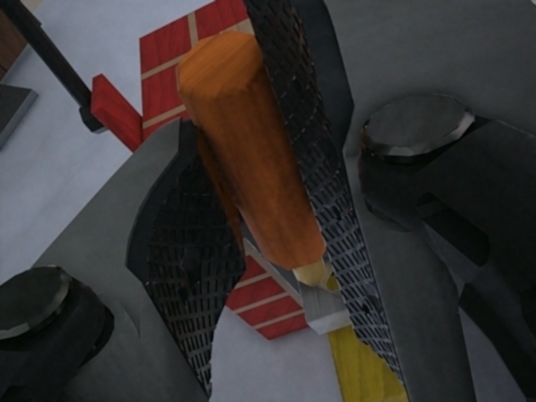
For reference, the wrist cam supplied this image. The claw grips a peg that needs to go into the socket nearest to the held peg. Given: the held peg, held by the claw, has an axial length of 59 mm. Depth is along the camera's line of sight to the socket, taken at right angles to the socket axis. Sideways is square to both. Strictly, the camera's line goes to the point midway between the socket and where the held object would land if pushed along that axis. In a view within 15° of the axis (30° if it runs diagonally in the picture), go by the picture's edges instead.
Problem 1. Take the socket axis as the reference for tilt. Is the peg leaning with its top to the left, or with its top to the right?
Top to the right

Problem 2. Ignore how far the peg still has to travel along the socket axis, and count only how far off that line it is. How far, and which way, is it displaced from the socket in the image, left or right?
4.1 mm left

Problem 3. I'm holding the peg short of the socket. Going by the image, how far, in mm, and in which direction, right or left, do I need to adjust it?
4.1 mm, right

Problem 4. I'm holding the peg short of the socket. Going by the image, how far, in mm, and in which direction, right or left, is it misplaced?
4.1 mm, left
